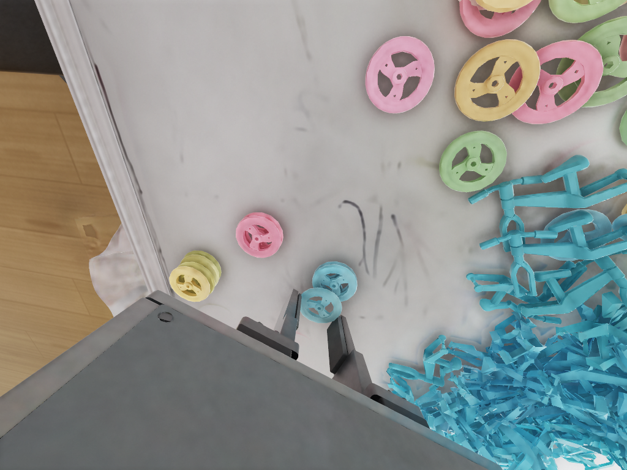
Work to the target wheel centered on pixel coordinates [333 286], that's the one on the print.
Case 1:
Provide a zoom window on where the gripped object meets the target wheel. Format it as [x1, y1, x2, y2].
[260, 240, 400, 380]
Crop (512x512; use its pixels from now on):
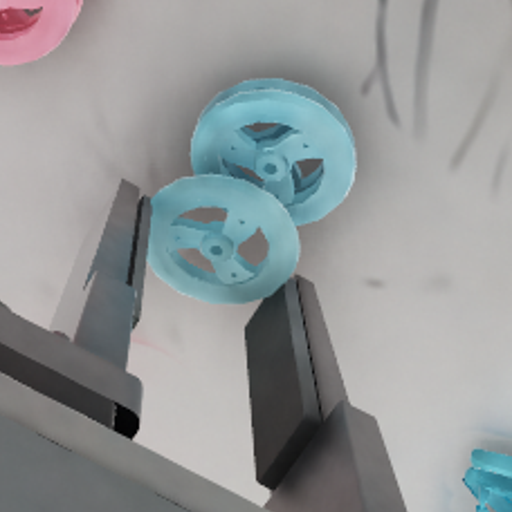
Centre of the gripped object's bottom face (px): (220, 232)
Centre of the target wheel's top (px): (270, 168)
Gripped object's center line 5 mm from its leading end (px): (216, 250)
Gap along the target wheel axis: 0.001 m
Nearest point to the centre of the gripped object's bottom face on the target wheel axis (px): (269, 173)
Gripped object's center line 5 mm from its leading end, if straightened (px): (216, 250)
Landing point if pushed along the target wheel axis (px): (221, 227)
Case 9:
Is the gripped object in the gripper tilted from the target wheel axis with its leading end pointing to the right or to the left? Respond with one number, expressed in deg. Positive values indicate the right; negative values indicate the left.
-1
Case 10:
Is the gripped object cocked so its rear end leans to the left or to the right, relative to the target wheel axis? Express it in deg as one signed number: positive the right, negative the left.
1
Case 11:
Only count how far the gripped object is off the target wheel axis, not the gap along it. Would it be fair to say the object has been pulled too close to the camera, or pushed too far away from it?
pushed
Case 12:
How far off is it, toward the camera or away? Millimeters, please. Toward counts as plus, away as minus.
-17 mm
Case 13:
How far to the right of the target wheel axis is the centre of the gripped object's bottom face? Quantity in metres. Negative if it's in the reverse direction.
-0.007
